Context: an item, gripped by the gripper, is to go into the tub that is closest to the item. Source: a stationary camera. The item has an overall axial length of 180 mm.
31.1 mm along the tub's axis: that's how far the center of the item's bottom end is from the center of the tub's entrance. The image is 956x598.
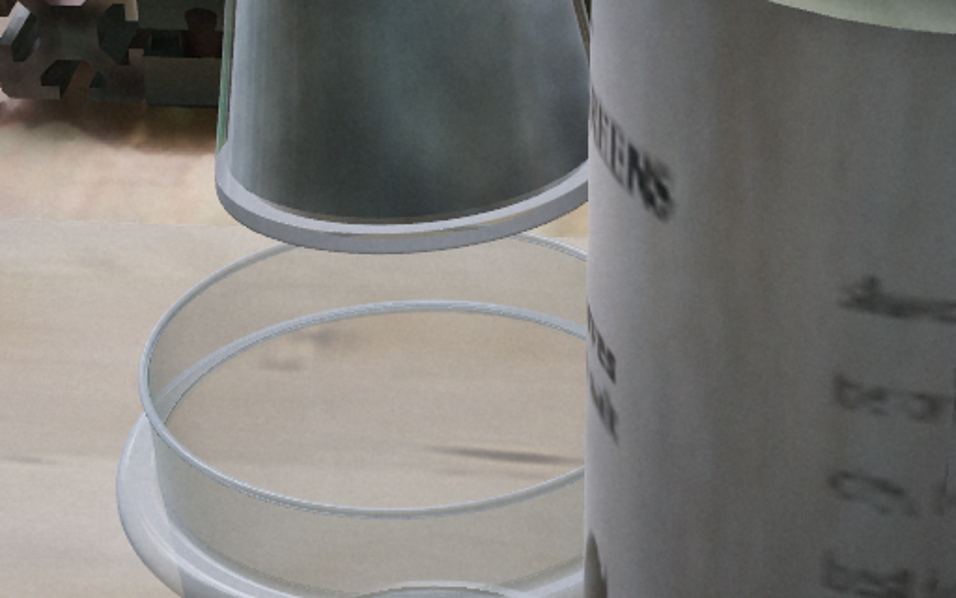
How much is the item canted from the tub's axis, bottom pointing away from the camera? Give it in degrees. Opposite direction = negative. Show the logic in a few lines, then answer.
Bottom at (417, 169)
20 mm back along its center line: (406, 47)
If it were straight, that would be at (412, 52)
The difference has a component of 5.0 px further from the camera
At about 2.93 px/mm, that's 5.0 / 2.93 = 1.7 mm
Its top leans asin(1.7 / 20) = 5° that way, so its bottom points nearer to the camera
=> -5
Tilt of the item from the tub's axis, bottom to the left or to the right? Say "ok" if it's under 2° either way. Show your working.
Bottom at (417, 169)
20 mm back along its center line: (406, 47)
If it were straight, that would be at (412, 52)
The difference has a component of 6.7 px to the left
At about 6.66 px/mm, that's 6.7 / 6.66 = 1.0 mm
Its top leans asin(1.0 / 20) = 3° that way, so its bottom points to the right
=> Right
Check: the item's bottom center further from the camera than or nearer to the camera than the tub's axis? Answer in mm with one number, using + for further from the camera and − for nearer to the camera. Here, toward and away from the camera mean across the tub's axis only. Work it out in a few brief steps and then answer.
Bottom at (417, 169), tub at (410, 355)
Gap along the axis ≈ 31.1 mm
Pushed straight in, it lands at (424, 341)
Its miss has a component of 13.3 px further from the camera
Scale that way ≈ 3.33 px/mm
Offset = 13.3 / 3.33 = 4.0 mm
=> 4.0
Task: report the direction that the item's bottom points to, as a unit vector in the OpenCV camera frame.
[0.08, 0.90, 0.44]
